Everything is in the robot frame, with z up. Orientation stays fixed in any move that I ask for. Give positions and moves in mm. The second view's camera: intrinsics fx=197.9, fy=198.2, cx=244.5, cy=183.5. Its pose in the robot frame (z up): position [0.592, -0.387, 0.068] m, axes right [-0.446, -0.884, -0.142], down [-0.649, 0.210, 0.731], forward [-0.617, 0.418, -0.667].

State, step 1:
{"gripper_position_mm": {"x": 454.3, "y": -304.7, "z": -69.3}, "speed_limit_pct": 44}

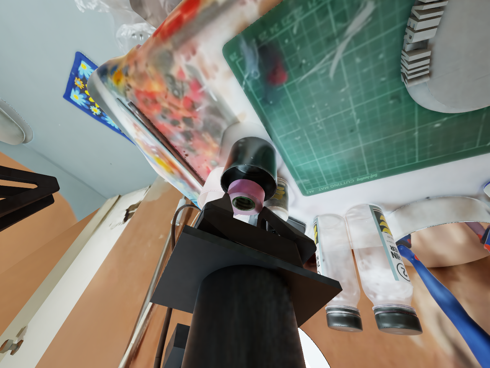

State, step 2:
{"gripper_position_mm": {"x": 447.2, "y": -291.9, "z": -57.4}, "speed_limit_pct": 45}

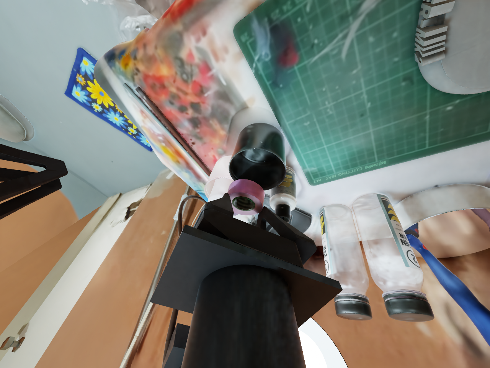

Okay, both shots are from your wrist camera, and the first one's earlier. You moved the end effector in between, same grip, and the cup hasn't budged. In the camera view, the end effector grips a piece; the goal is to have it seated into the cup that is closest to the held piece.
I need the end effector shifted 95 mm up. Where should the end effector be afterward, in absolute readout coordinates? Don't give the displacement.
{"x": 447.2, "y": -291.9, "z": 37.6}
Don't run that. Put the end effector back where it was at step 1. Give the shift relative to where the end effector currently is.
{"x": 7.1, "y": -12.8, "z": -11.9}
